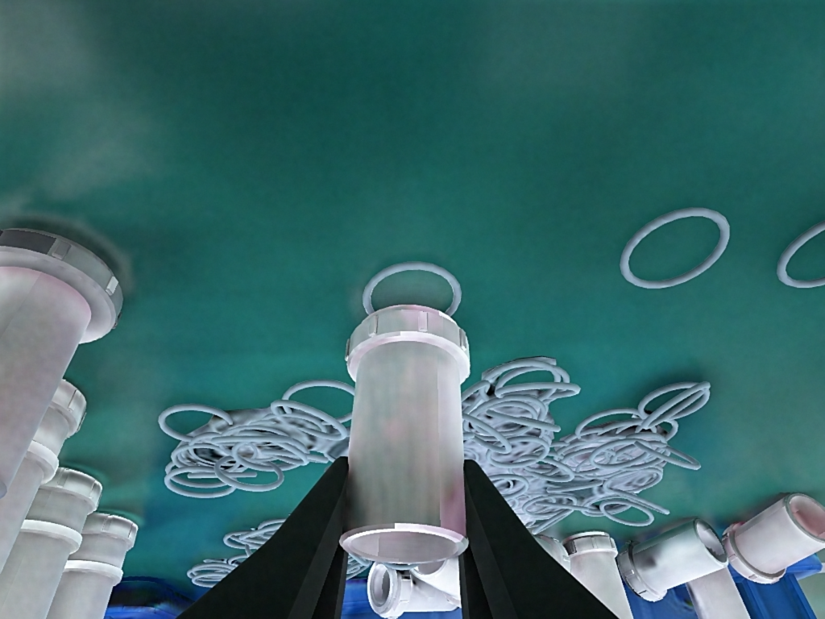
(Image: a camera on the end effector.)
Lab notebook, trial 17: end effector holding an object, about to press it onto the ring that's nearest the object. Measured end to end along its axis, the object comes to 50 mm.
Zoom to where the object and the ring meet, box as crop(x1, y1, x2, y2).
crop(180, 209, 590, 619)
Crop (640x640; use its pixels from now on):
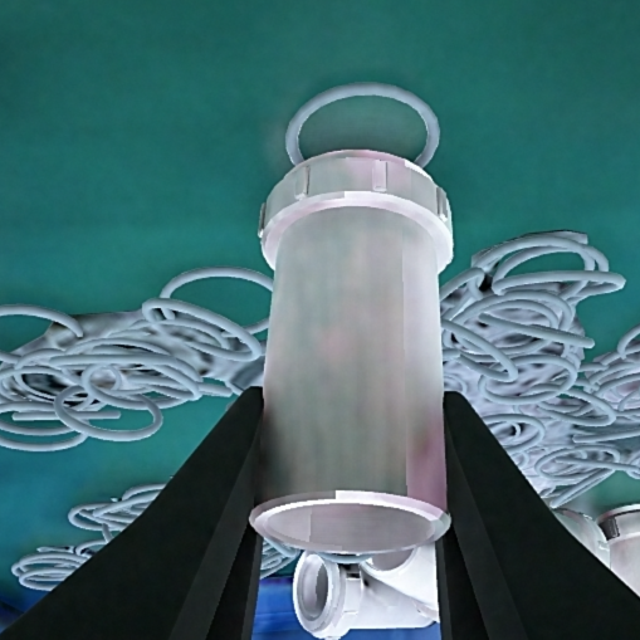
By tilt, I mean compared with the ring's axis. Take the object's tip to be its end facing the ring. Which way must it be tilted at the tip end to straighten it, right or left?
left
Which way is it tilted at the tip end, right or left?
right
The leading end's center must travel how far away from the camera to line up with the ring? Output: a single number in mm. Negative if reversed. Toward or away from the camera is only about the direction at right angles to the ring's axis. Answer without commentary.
-10.2
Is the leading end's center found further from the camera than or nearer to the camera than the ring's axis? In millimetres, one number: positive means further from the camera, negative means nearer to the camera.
10.2
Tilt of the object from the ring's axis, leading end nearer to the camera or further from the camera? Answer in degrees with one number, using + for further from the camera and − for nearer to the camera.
-1
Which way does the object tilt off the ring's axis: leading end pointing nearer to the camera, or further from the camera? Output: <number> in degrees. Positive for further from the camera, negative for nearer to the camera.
-1
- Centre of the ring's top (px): (363,144)
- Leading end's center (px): (358,199)
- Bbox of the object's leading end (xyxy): [276, 146, 439, 244]
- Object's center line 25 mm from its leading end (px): (354,338)
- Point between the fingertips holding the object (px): (353,423)
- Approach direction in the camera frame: [-0.07, -0.74, 0.67]
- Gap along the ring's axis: 2.8 mm
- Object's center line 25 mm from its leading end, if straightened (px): (369,336)
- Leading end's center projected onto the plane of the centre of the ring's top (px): (357,186)
